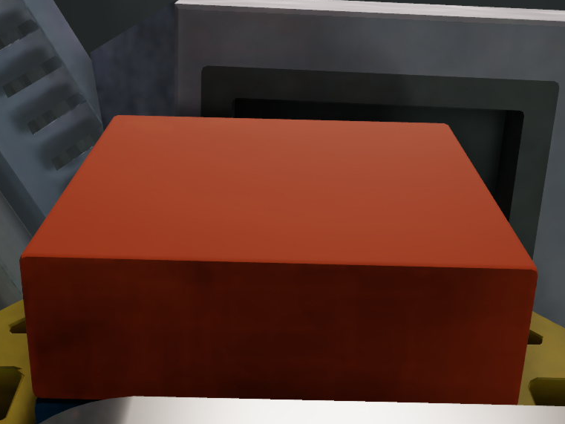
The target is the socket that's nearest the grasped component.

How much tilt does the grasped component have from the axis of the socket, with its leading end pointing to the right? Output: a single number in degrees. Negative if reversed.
+0.7
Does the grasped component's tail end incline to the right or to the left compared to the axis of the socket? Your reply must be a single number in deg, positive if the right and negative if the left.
-0.7
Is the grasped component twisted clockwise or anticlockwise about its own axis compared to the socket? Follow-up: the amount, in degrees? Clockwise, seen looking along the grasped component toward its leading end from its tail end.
Anticlockwise, 1.2 degrees
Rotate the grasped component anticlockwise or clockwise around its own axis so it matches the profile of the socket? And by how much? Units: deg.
Clockwise, 1.2 degrees
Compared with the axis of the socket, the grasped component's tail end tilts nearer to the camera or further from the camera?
Further
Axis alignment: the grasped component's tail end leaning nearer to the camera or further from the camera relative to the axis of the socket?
Further
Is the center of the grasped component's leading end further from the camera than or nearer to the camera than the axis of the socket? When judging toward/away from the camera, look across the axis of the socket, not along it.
Nearer
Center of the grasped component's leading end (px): [277, 268]
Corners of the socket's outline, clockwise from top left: [231, 97], [524, 110], [487, 369], [224, 358]
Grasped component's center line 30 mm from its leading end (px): [275, 358]
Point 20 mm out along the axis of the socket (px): [377, 279]
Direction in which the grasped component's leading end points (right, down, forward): [0.01, -0.39, 0.92]
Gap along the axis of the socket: 23.2 mm
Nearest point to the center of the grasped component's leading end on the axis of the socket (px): [379, 286]
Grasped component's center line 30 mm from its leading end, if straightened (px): [276, 348]
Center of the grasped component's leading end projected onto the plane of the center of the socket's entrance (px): [277, 224]
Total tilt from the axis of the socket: 3.1 degrees
